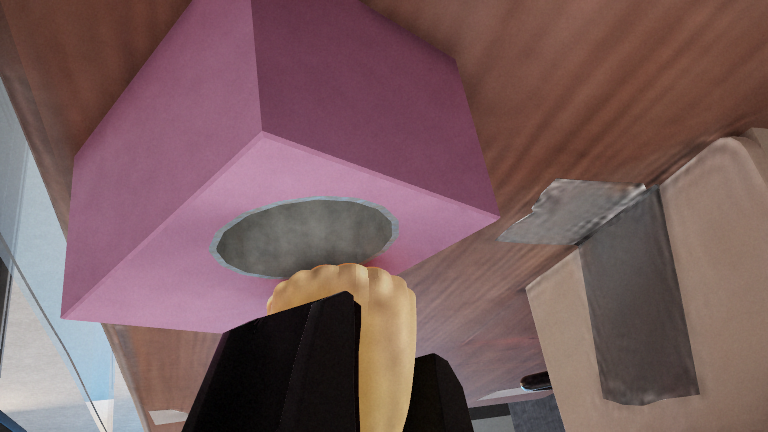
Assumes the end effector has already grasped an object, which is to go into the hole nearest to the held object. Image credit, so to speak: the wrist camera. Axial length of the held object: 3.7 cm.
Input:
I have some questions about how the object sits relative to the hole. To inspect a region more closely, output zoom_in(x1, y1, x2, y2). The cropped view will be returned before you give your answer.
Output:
zoom_in(70, 22, 480, 432)
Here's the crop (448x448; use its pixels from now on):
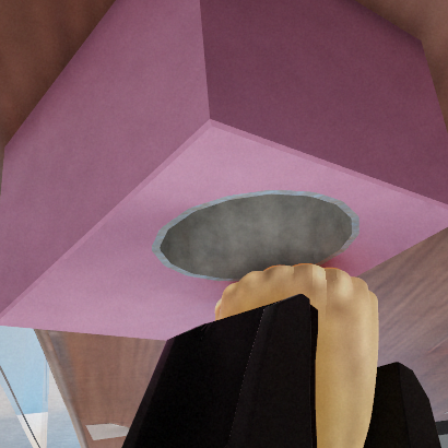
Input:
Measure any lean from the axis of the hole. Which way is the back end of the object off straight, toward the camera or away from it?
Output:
Toward the camera, by 14°.
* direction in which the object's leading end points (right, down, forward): [-0.06, -0.75, 0.66]
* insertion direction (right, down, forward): [-0.16, -0.88, 0.45]
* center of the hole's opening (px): (258, 241)
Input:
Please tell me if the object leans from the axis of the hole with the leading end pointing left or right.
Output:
right
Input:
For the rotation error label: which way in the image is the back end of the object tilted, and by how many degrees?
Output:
Left, 6°
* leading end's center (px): (297, 307)
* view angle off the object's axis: 57 degrees
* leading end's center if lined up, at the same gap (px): (262, 272)
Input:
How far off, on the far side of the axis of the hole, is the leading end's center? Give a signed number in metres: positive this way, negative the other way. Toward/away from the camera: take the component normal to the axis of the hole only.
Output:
0.0198
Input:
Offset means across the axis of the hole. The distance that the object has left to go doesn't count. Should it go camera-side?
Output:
Yes.
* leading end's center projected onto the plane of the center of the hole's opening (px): (293, 280)
